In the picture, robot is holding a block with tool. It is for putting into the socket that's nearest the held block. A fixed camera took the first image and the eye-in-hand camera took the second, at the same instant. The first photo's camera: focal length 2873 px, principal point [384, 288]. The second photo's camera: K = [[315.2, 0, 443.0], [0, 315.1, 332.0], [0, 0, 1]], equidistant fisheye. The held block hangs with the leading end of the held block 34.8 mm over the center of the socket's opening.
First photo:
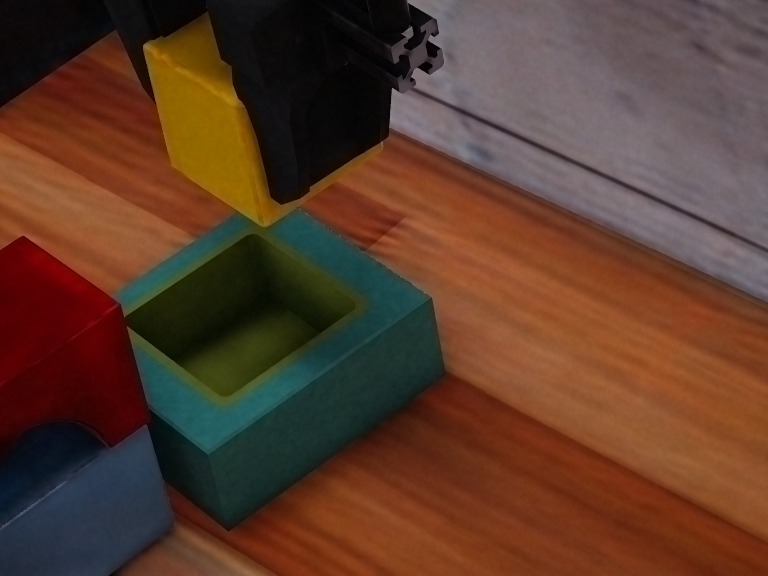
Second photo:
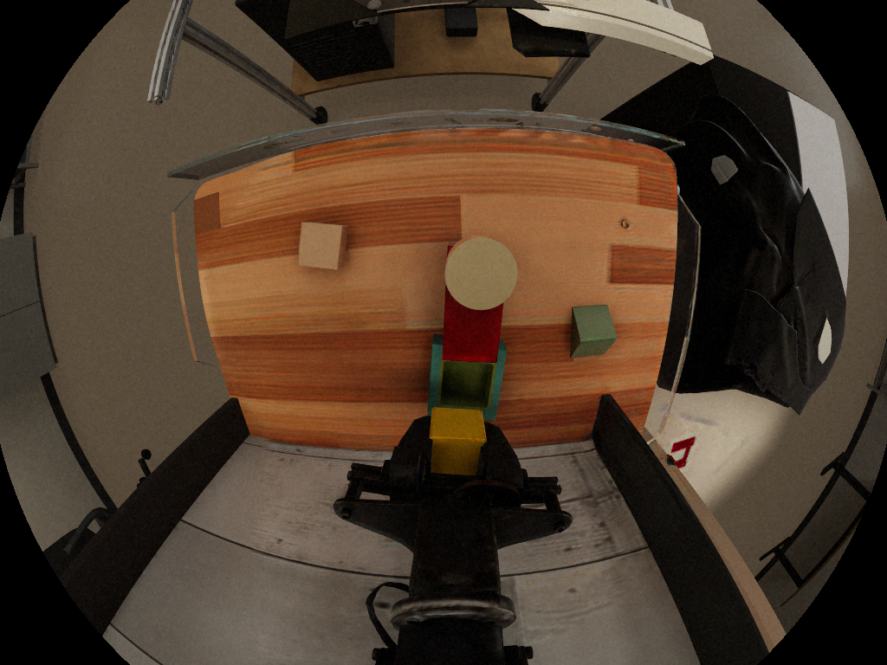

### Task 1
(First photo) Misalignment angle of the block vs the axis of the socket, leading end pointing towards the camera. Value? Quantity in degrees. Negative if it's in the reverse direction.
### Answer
1

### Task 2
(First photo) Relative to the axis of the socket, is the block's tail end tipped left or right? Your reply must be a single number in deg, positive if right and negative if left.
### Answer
0
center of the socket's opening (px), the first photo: [239, 312]
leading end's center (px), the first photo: [277, 159]
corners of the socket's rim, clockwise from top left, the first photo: [119, 320], [253, 231], [360, 305], [224, 399]
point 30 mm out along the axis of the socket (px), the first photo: [210, 195]
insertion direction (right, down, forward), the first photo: [0.14, 0.73, 0.67]
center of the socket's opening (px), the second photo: [466, 385]
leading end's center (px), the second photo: [455, 428]
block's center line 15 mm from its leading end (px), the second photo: [455, 443]
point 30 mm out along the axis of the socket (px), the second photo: [468, 408]
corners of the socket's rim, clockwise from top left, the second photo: [443, 360], [493, 364], [487, 407], [440, 404]
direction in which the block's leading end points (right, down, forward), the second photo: [0.02, -0.32, 0.95]
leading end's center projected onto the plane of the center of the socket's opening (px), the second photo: [454, 399]
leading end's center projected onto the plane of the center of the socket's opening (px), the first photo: [307, 296]

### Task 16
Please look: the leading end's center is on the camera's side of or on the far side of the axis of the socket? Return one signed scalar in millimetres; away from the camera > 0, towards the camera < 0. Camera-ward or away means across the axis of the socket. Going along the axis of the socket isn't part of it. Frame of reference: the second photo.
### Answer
11

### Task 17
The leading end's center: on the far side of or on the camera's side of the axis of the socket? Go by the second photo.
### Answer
far side
